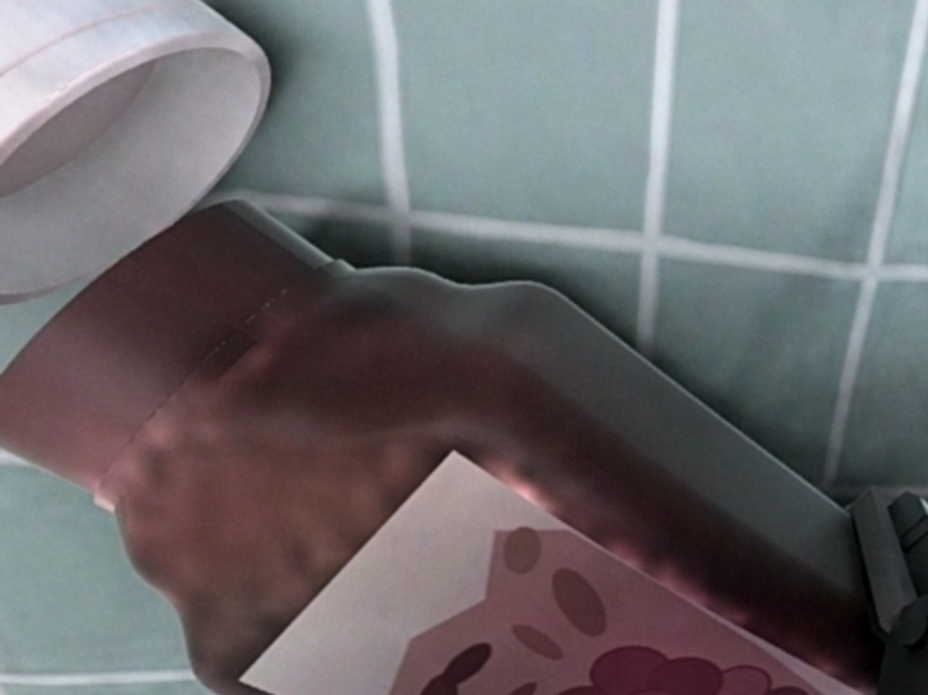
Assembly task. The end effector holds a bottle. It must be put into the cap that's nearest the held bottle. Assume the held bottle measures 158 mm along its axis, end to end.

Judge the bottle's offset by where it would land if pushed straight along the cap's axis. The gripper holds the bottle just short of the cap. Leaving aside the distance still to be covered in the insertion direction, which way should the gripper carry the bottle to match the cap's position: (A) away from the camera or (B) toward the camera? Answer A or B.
B
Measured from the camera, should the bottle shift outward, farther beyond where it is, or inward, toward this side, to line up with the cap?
Inward
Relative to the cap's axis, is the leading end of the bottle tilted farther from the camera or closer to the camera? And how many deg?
Closer, 1.3°
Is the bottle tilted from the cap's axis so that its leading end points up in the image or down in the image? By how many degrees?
Up, 0.3°
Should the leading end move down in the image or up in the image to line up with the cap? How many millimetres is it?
Up, 13.2 mm
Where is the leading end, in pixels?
(136, 313)
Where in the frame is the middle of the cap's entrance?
(132, 170)
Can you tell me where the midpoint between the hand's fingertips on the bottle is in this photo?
(778, 624)
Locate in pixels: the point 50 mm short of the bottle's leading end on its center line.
(505, 523)
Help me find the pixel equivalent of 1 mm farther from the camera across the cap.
4.0
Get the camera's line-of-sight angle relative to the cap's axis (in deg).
69.7°
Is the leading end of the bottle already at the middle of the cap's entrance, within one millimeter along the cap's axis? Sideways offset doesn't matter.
No
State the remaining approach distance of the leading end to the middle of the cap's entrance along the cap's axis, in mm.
9.6 mm
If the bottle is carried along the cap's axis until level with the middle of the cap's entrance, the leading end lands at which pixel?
(42, 260)
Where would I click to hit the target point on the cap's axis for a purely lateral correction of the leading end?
(219, 226)
